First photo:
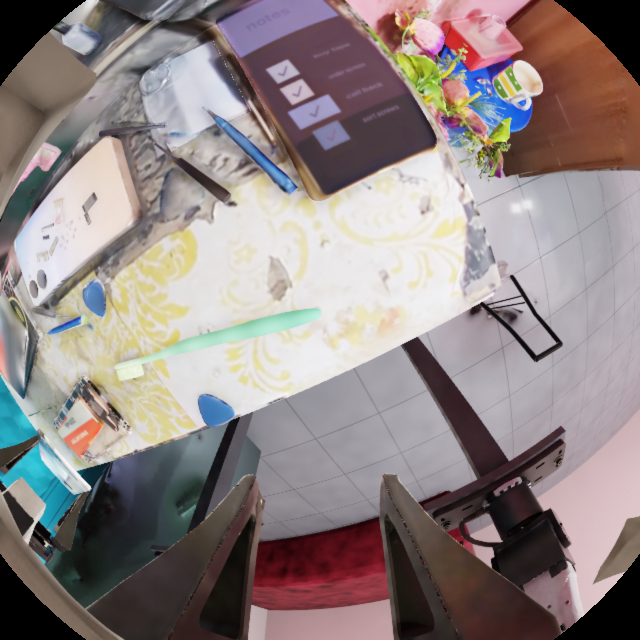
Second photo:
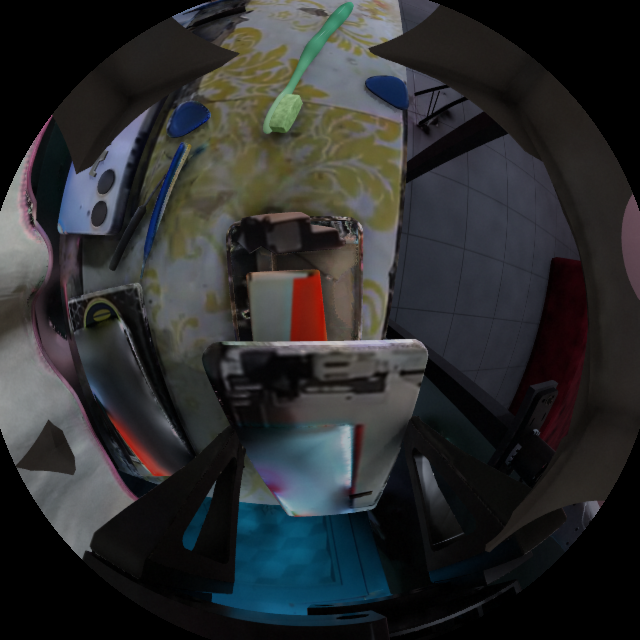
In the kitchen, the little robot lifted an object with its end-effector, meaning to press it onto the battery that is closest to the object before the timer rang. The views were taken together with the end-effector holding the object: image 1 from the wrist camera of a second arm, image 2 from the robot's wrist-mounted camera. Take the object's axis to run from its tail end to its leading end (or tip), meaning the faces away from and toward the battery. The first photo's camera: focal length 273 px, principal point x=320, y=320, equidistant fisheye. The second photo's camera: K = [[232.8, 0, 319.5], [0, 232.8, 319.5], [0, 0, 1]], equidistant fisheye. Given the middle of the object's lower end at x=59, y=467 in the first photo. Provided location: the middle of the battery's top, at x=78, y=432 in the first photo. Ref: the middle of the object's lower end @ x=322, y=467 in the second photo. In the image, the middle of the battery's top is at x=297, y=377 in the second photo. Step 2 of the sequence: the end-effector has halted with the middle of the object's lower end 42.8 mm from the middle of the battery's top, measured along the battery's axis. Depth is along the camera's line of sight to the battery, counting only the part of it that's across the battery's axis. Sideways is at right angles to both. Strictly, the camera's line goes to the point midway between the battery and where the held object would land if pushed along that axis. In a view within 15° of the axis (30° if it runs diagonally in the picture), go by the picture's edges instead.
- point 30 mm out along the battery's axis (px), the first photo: x=64, y=448
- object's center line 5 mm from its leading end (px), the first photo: x=57, y=469
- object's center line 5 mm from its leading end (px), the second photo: x=323, y=475
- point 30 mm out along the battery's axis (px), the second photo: x=298, y=407
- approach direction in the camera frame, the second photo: [-0.11, -0.28, 0.96]
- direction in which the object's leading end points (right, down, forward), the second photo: [-0.05, -0.42, 0.91]
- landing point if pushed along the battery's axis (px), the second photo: x=315, y=418
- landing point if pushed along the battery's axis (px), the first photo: x=77, y=445
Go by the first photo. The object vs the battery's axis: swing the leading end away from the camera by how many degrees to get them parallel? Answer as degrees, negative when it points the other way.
9
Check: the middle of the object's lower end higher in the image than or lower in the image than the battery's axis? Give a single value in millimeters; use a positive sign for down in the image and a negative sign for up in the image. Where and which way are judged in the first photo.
10
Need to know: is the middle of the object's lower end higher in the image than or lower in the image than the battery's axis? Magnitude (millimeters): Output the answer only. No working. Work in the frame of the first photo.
lower, 10 mm
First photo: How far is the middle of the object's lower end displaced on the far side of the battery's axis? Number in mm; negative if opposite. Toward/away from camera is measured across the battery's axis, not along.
34
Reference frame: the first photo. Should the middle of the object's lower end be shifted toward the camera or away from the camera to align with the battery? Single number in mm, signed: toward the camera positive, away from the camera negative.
34
